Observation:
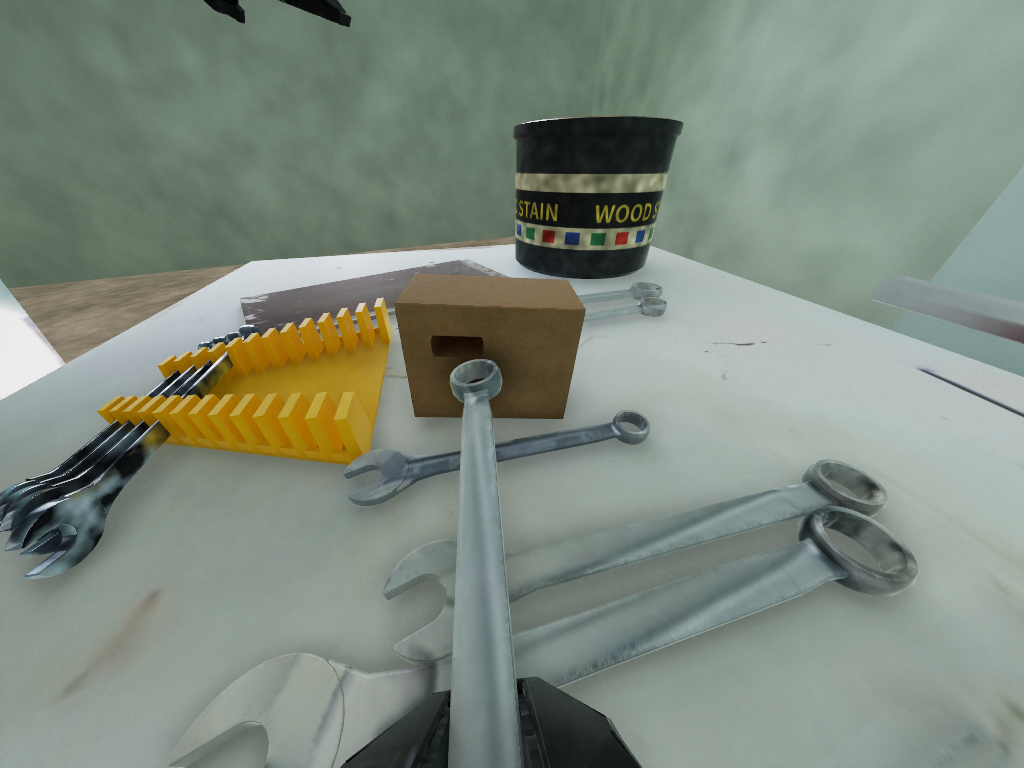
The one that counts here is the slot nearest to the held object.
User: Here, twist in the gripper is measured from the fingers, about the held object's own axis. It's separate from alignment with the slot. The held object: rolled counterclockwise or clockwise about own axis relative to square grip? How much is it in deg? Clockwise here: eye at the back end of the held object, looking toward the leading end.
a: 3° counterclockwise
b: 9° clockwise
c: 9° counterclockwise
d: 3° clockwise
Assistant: c

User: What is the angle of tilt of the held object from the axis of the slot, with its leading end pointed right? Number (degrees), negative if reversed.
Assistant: -4

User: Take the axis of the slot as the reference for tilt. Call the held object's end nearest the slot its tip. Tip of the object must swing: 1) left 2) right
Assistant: 2

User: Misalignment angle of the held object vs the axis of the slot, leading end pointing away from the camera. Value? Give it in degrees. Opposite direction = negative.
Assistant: 2

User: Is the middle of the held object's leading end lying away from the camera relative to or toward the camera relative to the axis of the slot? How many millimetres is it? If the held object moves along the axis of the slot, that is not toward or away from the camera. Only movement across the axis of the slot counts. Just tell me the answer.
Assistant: Away, 5.5 mm

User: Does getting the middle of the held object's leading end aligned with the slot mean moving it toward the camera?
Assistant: Yes

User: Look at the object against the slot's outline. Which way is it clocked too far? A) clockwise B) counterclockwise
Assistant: B

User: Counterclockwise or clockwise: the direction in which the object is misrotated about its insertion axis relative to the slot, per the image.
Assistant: counterclockwise
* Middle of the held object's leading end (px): (476, 367)
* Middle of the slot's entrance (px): (457, 346)
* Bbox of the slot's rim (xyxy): [429, 335, 483, 357]
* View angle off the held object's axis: 31°
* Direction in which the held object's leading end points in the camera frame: [-0.11, -0.57, 0.82]
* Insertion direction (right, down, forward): [-0.04, -0.59, 0.81]
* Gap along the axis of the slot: 3.0 mm
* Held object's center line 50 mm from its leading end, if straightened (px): (463, 480)
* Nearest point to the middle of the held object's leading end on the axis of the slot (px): (456, 351)
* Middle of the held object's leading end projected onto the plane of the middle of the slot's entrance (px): (476, 363)
